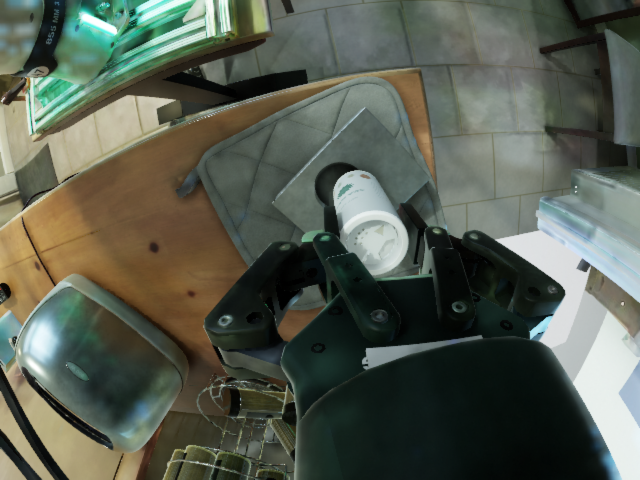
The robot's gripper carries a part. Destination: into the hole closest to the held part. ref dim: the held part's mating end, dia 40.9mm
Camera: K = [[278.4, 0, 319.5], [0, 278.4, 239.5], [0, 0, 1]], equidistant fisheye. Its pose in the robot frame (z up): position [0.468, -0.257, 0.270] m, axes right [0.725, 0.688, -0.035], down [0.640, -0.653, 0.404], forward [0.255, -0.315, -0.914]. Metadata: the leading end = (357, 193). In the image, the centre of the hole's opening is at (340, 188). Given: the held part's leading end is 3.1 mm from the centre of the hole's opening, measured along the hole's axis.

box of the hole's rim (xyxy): [313, 162, 366, 213]
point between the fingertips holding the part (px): (366, 219)
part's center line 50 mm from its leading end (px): (364, 217)
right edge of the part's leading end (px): (380, 193)
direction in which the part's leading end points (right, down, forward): [0.02, -0.49, 0.87]
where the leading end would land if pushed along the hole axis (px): (357, 192)
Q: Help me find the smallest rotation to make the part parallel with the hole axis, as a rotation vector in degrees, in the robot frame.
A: [-3, -4, 0]
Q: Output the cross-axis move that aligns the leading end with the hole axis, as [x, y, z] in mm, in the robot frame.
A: [-13.0, -7.6, 0.0]
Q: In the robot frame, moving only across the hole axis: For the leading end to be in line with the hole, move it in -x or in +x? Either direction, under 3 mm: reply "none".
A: -x
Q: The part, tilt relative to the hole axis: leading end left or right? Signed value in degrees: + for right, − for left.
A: -1
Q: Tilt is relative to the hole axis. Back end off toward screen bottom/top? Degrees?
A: Toward screen bottom, 5°
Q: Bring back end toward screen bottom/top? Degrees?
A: Toward screen top, 5°
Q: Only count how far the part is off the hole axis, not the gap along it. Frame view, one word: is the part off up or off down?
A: down
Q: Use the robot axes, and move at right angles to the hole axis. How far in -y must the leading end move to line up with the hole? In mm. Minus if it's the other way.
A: 8
